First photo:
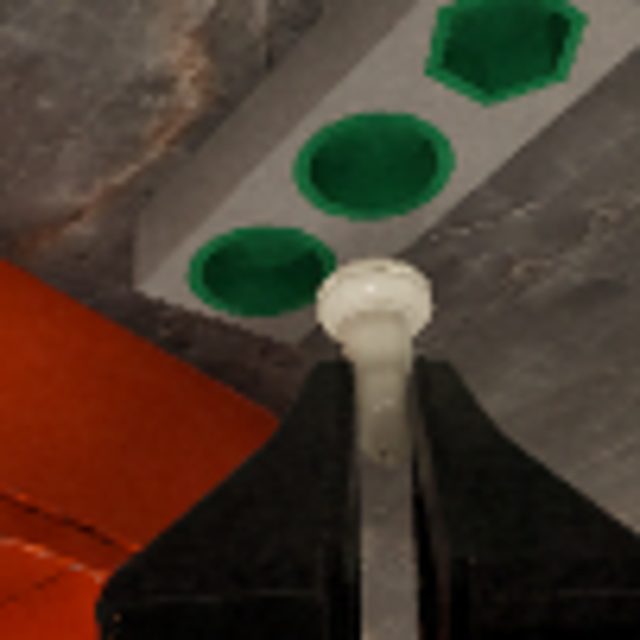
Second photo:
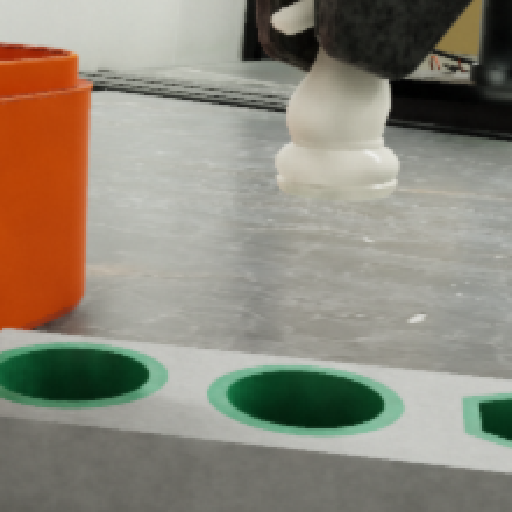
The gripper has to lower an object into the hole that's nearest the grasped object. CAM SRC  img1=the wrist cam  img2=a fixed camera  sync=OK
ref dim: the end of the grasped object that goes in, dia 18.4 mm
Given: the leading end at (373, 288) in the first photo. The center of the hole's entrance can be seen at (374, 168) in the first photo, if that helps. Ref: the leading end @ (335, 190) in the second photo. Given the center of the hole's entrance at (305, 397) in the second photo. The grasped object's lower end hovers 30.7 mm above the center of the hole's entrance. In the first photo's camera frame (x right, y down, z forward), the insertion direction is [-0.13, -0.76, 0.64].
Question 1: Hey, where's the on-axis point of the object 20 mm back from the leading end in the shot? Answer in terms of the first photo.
(382, 393)
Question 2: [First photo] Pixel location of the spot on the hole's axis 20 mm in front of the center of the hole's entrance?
(385, 254)
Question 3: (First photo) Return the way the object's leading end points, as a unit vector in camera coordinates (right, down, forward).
[-0.11, -0.77, 0.63]
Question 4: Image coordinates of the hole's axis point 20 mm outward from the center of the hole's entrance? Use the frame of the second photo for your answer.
(314, 268)
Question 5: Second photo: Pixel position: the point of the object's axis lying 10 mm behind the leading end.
(338, 124)
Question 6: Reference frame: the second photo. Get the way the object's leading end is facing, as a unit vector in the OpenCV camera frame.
[-0.03, 0.99, 0.16]
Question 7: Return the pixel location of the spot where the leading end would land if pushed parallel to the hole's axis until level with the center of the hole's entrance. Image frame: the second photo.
(322, 386)
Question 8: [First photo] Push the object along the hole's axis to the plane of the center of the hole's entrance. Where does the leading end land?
(357, 150)
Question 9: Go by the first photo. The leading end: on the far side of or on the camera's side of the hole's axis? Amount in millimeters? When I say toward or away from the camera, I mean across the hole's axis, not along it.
5 mm to the camera's side
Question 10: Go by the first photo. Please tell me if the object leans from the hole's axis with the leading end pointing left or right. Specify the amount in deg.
1° right
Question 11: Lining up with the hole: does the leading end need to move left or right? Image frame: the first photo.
Right
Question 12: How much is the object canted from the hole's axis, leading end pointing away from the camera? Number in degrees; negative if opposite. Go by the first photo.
-1
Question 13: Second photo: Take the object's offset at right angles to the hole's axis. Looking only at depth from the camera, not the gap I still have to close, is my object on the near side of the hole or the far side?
It's on the far side.
